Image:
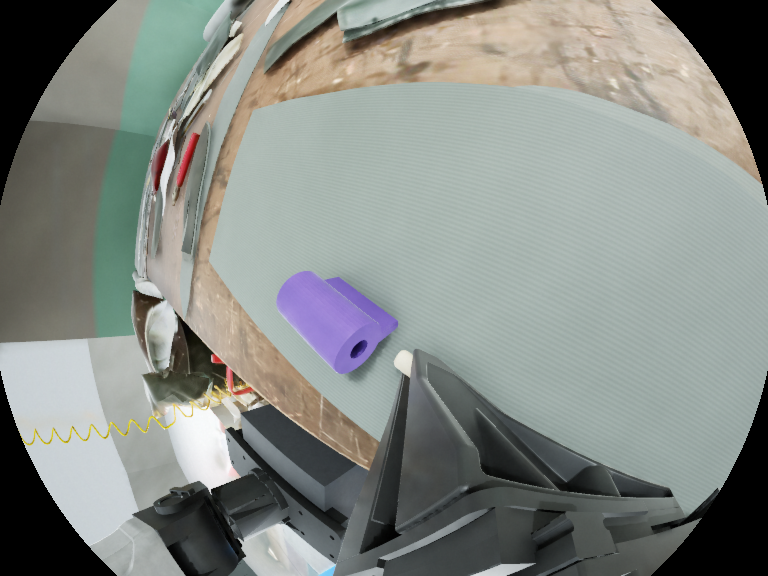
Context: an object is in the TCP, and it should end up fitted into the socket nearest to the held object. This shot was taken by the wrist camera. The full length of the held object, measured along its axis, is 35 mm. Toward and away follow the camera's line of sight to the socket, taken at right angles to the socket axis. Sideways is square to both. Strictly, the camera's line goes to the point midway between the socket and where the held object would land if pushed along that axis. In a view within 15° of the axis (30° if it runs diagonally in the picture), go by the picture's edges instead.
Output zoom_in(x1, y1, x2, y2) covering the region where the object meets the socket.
zoom_in(330, 290, 430, 390)
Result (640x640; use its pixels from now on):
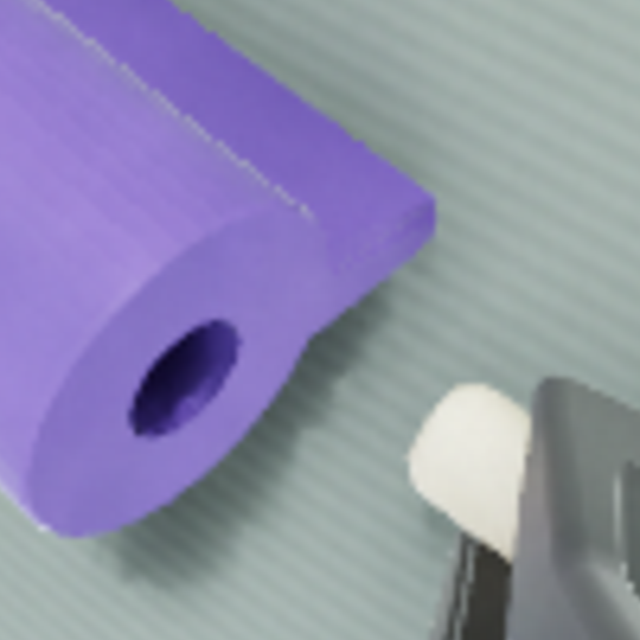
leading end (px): (436, 422)
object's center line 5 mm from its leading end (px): (495, 468)
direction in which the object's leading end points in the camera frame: [-0.73, -0.49, 0.47]
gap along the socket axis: 13.0 mm
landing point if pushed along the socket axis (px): (292, 307)
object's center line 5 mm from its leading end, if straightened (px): (495, 468)
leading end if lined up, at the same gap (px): (331, 505)

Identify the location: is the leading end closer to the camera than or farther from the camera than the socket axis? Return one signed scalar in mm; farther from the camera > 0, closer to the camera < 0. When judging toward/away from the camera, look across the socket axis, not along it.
5.2

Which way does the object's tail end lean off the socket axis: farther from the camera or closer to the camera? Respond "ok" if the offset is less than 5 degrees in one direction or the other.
ok

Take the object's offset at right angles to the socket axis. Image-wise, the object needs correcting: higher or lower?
Lower

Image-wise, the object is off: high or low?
High

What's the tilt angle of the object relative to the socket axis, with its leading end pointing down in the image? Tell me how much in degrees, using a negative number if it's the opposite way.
1
